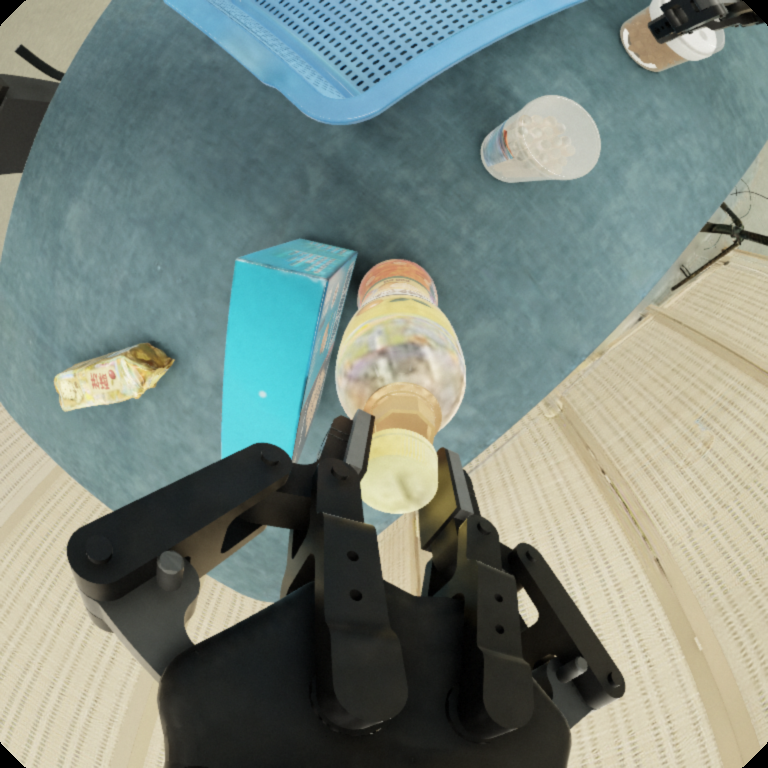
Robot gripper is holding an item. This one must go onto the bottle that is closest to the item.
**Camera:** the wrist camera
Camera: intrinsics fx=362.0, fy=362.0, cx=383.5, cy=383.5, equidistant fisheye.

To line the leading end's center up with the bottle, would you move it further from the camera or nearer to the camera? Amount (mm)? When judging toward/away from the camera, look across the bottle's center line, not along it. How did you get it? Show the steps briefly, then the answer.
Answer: Leading end at [397, 461], bottle at [402, 436]
Gap along the axis ≈ 3.2 mm
Pushed straight on, it lands at [397, 455]
Its miss has a component of 19.3 px further from the camera
Scale that way ≈ 2.13 px/mm
Offset = 19.3 / 2.13 = 9.1 mm
Final answer: 9.1 mm nearer
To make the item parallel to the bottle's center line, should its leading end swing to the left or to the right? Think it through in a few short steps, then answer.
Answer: Leading end at [397, 461]
10 mm back along its center line: [395, 479]
If it were straight, that would be at [396, 478]
The difference has a component of 1.4 px to the left
At about 2.83 px/mm, that's 1.4 / 2.83 = 0.5 mm
Its tail end leans asin(0.5 / 10) = 3° that way, so its leading end points to the right
Final answer: left
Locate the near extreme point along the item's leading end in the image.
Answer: [397, 427]
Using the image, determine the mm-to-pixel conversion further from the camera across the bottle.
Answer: 2.2
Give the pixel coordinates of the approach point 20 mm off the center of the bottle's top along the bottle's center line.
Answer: [402, 471]
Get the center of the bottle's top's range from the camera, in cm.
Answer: 13.4 cm
